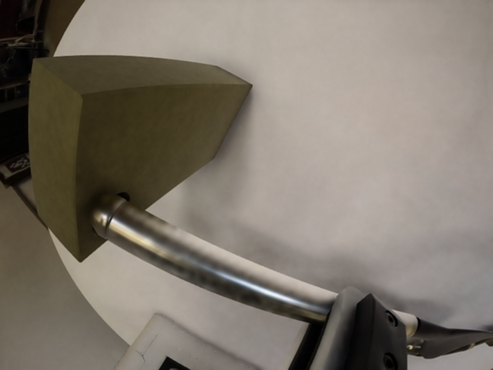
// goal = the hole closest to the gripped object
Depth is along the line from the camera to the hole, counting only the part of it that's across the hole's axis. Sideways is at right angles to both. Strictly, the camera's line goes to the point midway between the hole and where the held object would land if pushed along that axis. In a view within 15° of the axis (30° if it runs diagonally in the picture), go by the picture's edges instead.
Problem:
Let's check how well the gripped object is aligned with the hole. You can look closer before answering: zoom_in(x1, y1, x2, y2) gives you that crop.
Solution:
zoom_in(0, 80, 230, 310)
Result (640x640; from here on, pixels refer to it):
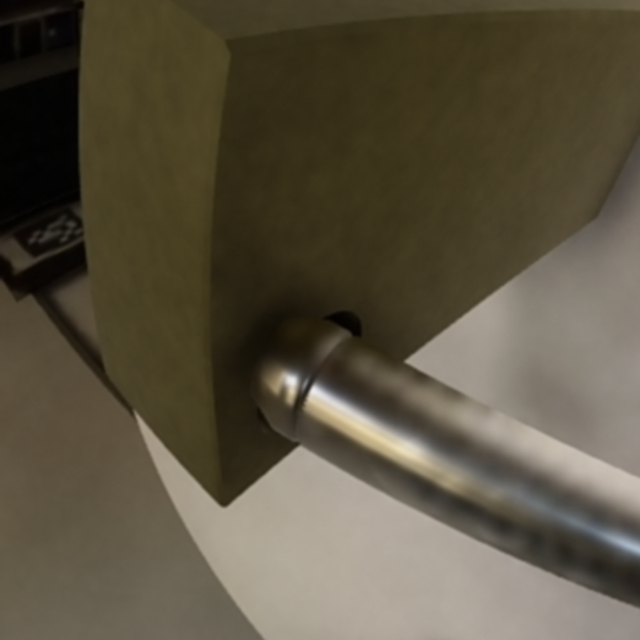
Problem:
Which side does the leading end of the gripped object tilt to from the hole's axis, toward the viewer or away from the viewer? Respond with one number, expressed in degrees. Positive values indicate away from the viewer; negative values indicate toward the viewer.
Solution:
-6
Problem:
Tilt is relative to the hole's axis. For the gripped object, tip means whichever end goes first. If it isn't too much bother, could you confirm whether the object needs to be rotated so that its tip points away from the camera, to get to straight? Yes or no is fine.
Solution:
Yes
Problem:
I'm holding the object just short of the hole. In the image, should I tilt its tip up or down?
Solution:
Up
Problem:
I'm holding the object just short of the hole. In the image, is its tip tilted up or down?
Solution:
Down
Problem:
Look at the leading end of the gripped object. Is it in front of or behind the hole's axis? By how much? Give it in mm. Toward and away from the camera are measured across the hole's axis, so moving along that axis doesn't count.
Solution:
11 mm in front
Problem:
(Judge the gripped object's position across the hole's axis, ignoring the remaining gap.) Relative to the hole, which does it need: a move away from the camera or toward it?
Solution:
away
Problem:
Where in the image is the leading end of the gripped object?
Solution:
(268, 352)
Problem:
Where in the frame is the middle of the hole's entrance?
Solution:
(311, 374)
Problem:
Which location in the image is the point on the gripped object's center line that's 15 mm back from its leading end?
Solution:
(407, 442)
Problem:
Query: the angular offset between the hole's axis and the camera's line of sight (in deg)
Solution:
65
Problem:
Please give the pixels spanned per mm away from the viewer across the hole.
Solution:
4.1
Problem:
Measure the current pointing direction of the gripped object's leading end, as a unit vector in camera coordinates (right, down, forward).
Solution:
[-0.87, -0.48, -0.11]
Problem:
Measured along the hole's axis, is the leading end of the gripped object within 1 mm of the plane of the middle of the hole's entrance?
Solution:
yes
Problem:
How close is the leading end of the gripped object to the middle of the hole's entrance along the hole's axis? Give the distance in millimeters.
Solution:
0 mm
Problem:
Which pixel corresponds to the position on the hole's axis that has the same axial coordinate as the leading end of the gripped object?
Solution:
(313, 376)
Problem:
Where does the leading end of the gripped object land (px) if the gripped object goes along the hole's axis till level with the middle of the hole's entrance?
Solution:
(266, 349)
